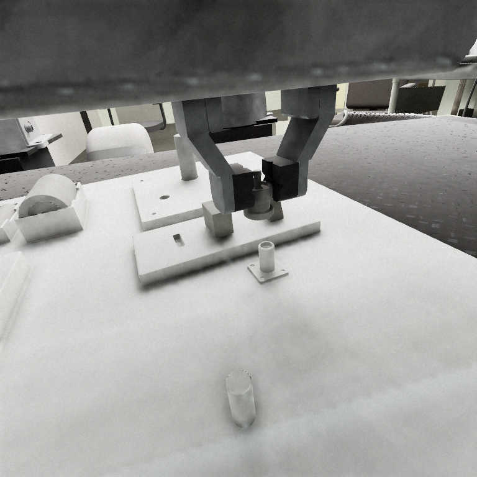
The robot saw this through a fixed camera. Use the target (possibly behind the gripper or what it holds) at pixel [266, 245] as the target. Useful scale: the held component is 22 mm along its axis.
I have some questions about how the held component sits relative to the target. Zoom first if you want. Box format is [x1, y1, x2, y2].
[210, 150, 340, 280]
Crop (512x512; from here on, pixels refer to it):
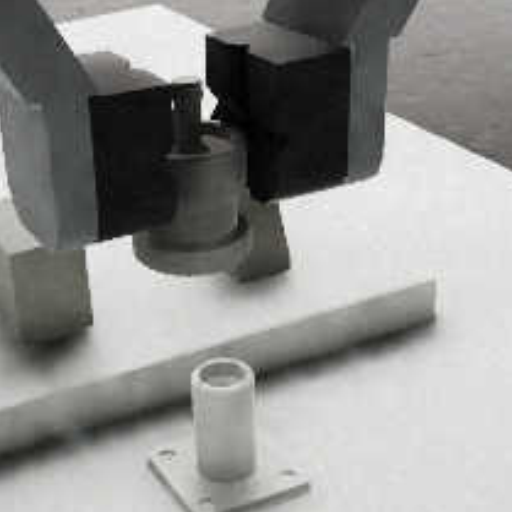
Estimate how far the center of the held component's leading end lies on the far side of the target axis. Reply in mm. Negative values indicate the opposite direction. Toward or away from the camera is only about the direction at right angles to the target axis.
1.3
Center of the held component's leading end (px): (191, 250)
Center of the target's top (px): (222, 374)
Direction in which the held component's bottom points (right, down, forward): [0.07, 0.85, 0.52]
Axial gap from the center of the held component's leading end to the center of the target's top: 17.8 mm
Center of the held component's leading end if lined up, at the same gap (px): (216, 253)
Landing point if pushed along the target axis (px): (199, 369)
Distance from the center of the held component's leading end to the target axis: 3.3 mm
